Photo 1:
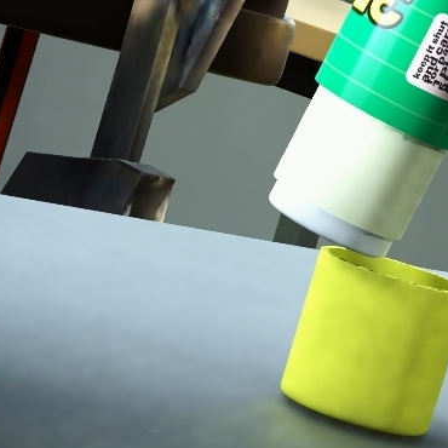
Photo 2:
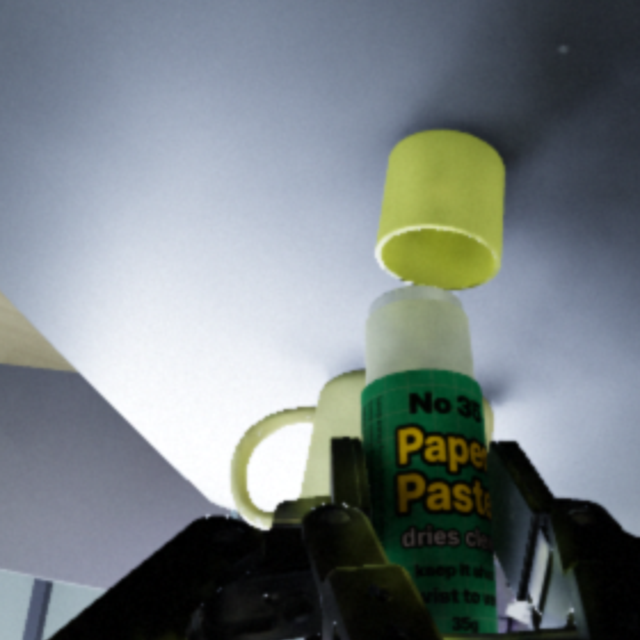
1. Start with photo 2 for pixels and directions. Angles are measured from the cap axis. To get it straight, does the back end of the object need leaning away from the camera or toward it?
Away from the camera
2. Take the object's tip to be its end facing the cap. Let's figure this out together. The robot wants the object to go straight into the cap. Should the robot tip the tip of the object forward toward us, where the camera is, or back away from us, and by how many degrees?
Forward toward us, 5.2 degrees.
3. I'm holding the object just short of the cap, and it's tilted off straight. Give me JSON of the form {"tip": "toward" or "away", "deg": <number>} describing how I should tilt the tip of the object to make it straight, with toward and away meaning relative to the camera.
{"tip": "toward", "deg": 5.2}
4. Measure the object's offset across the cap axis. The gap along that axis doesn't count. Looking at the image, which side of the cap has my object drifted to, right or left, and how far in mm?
Left, 4 mm
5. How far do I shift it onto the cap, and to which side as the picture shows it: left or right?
4 mm to the right
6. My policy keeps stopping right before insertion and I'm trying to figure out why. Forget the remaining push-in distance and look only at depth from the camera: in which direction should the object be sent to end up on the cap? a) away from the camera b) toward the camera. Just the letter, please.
b
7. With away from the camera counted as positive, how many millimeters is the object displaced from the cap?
18 mm
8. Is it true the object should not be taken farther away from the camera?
Yes
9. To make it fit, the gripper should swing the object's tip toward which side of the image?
Right
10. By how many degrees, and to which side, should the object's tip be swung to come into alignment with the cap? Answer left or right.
9.3 degrees, right
